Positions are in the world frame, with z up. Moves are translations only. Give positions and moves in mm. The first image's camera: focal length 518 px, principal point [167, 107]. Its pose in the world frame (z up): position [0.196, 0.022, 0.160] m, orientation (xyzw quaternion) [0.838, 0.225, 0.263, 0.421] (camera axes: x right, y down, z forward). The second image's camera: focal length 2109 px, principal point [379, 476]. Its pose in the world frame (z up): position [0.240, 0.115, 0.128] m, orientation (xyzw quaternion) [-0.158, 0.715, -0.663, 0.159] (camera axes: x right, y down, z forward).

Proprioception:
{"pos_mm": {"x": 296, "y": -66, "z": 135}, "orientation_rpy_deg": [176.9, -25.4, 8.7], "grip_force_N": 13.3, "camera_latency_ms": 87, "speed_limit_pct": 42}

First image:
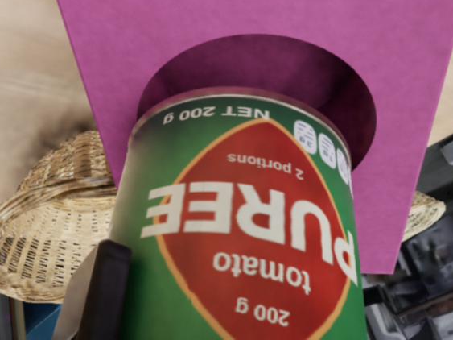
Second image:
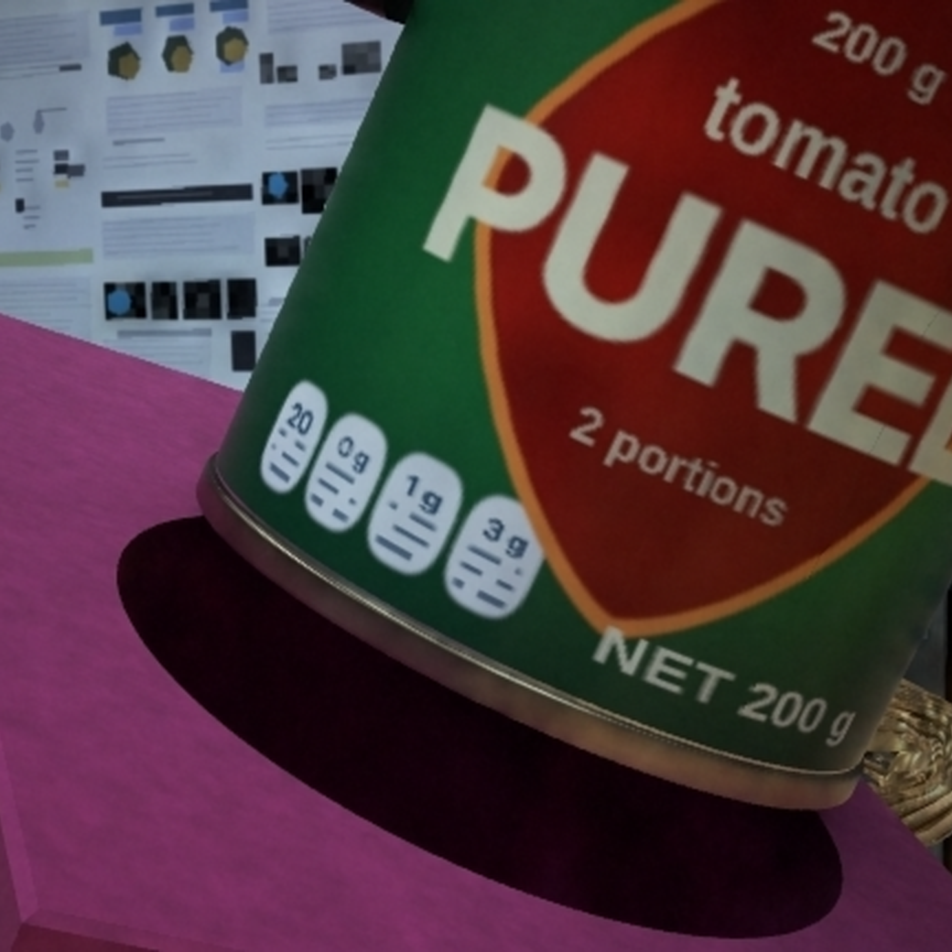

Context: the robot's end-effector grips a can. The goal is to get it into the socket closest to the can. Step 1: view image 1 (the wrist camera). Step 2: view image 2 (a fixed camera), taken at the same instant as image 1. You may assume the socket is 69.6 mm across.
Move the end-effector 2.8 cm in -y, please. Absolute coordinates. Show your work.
Now at {"x": 296, "y": -66, "z": 135}
Move by {"x": 0, "y": -28, "z": 0}
x: 296 + 0 = 296
y: -66 - 28 = -94
z: 135 + 0 = 135
Answer: {"x": 296, "y": -94, "z": 135}
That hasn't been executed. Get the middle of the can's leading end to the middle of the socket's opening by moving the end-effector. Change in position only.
{"x": 0, "y": 10, "z": -5}
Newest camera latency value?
87 ms
